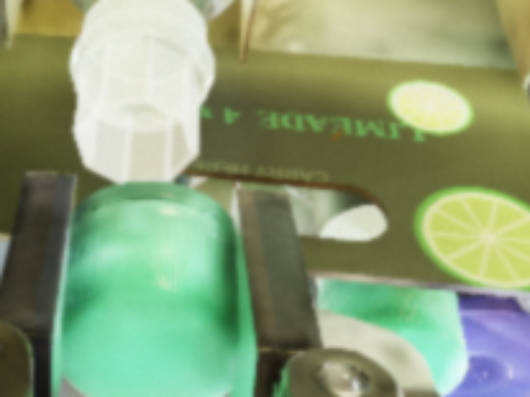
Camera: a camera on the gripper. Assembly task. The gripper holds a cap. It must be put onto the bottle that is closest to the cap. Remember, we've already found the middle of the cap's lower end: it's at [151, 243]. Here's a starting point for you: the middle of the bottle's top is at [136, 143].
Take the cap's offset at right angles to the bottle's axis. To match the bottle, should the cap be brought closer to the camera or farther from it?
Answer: Farther
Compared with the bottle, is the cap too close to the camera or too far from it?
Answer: Too close
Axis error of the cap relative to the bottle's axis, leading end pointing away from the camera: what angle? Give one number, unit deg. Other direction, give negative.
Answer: 1
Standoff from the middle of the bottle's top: 27 mm
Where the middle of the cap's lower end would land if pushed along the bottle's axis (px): [158, 119]
